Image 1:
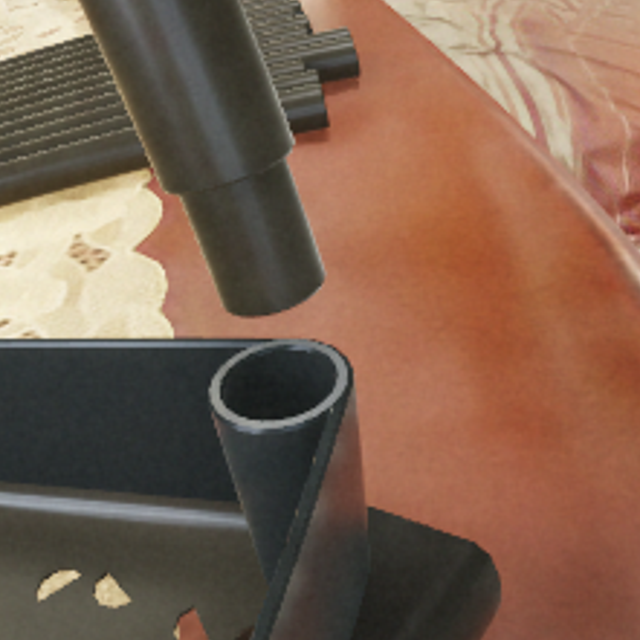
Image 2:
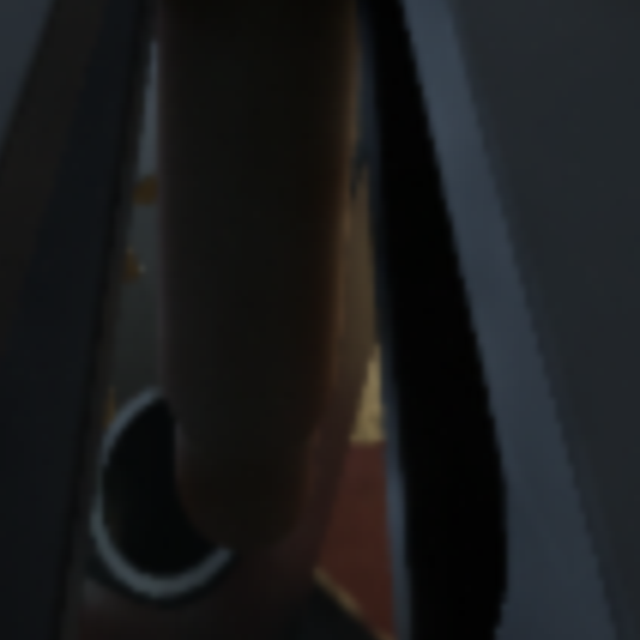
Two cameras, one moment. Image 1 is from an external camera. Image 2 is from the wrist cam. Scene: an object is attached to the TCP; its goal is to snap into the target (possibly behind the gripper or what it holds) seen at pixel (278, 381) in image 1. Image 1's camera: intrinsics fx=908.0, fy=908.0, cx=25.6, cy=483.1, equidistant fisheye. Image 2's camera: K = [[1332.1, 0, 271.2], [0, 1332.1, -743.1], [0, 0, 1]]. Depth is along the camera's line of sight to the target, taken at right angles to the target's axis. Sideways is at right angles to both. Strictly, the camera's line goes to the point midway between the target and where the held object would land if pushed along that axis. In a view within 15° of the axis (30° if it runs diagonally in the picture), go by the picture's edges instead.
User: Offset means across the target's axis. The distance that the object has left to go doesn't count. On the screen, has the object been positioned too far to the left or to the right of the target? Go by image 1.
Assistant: It has been positioned too far to the right.
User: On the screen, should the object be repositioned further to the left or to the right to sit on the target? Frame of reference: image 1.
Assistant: It should be repositioned further to the left.
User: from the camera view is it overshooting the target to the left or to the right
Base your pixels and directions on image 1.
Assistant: to the right
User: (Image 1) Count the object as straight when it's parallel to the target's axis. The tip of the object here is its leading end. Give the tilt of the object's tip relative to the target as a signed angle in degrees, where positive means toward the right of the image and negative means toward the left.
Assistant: +5.9°
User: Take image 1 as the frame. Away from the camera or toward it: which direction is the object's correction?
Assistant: Toward the camera.
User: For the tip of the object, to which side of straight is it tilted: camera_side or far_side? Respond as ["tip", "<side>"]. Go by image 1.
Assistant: ["tip", "camera_side"]
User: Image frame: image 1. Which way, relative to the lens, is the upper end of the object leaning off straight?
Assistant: Away from the lens
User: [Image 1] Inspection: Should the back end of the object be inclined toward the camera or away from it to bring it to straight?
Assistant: The back end should be inclined 9.6° toward the camera.
